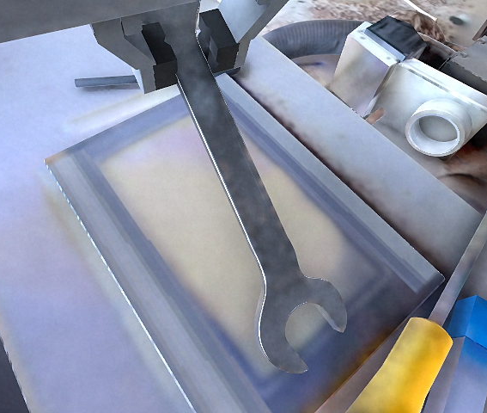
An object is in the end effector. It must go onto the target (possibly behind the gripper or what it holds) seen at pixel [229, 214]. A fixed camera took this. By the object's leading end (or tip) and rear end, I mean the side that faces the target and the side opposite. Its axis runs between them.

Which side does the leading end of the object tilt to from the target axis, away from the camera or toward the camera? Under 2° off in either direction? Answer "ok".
Away

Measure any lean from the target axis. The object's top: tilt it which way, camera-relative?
Away from the camera.

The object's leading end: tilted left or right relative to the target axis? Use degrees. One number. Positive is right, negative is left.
-10

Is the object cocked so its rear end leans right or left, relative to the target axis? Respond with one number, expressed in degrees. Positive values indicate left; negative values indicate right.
-10

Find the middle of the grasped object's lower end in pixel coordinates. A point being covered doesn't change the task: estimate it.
(225, 159)

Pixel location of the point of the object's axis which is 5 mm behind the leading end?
(227, 155)

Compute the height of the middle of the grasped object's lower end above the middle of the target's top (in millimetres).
51 mm
